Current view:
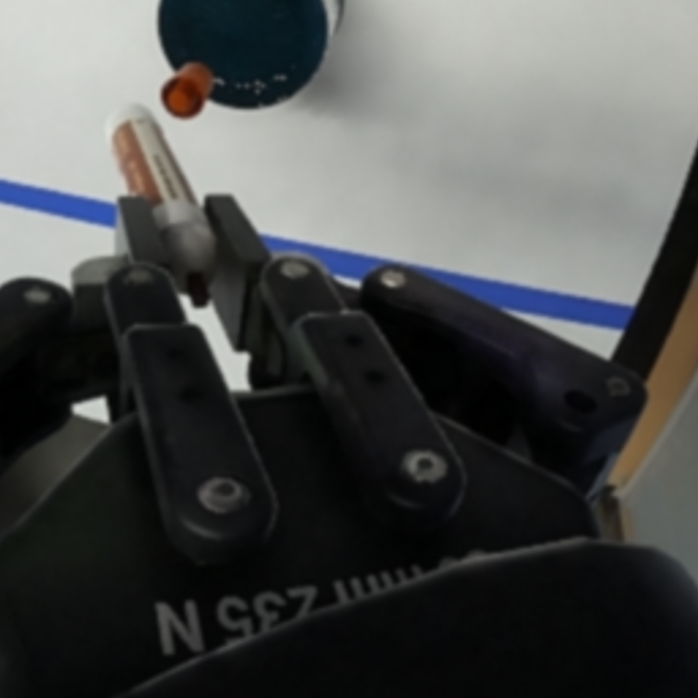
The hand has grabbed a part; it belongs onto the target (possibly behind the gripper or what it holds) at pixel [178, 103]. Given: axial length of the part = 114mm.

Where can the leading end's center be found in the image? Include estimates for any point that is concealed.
(131, 127)
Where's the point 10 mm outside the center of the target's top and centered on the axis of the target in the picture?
(171, 112)
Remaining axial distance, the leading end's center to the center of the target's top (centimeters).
3.39 cm
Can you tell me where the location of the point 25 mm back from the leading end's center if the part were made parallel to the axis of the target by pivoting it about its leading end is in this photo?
(105, 157)
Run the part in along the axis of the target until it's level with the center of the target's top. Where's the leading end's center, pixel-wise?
(159, 93)
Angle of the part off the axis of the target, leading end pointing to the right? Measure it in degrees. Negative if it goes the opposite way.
-26.0
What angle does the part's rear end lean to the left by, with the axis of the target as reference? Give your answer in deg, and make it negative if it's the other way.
-26.0
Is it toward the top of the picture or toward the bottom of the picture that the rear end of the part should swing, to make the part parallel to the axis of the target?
down
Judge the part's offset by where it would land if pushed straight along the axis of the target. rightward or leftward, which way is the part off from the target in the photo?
leftward
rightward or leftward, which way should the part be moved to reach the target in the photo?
rightward
